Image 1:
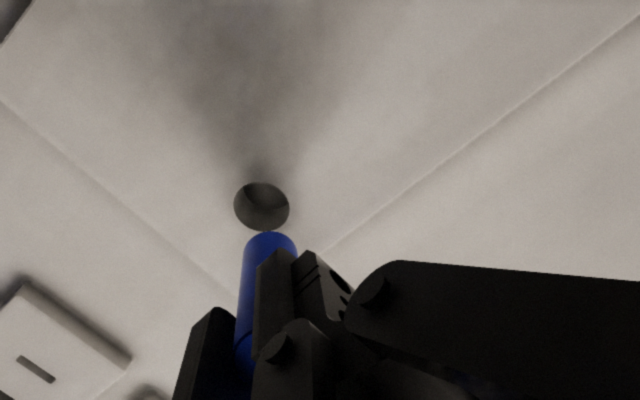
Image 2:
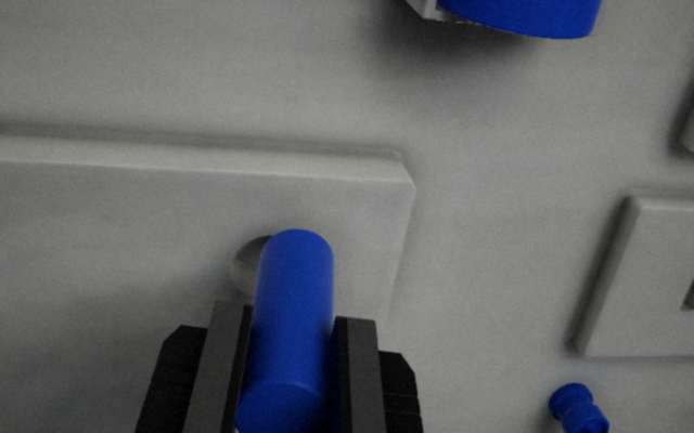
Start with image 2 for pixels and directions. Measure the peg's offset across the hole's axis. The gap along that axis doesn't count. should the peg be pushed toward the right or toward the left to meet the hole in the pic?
toward the left
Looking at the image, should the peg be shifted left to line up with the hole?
Yes
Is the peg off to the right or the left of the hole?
It's off to the right.
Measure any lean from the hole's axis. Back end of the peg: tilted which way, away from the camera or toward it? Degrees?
Toward the camera, 5°
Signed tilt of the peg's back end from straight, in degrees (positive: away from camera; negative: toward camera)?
-5°
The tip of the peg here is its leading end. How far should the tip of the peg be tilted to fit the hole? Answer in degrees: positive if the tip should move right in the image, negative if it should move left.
-12°
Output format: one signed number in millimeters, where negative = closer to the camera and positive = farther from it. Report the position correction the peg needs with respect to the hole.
7.9
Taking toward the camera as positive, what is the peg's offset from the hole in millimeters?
7.9 mm
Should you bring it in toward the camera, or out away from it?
Out away from it
